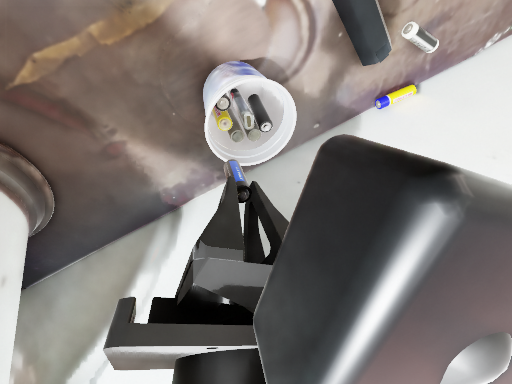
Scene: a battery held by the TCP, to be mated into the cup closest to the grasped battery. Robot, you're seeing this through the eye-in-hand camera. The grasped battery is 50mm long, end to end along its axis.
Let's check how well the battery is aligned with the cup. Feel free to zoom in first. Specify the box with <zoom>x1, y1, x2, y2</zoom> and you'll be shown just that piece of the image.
<zoom>110, 20, 320, 230</zoom>
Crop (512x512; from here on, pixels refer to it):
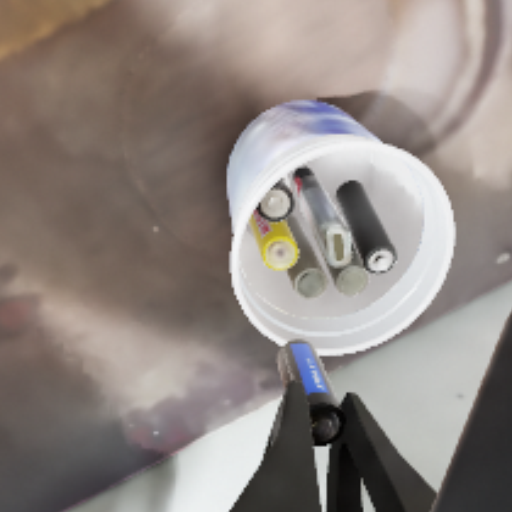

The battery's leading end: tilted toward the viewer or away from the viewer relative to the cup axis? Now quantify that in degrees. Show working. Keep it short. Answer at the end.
If it were straight, the battery would be seen about 40° from end-on
It's seen about 24° from end-on
Its tail end leans 40 - 24 = 16° toward the viewer, so its leading end points away from the viewer
=> Away, 16°

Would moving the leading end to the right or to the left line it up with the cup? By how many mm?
Right, 29.7 mm

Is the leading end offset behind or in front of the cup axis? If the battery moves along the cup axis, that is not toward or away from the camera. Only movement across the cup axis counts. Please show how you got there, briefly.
Leading end at (297, 357), cup at (347, 263)
Gap along the axis ≈ 20.7 mm
Pushed straight in, it lands at (285, 324)
Its miss has a component of 30.2 px away from the viewer
Scale that way ≈ 2.32 px/mm
Offset = 30.2 / 2.32 = 13.0 mm
=> Behind
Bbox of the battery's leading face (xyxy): [276, 338, 317, 376]
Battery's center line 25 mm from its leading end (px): (308, 388)
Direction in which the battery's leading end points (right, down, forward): [-0.22, -0.48, 0.85]
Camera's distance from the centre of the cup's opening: 21.1 cm
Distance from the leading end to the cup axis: 32.5 mm
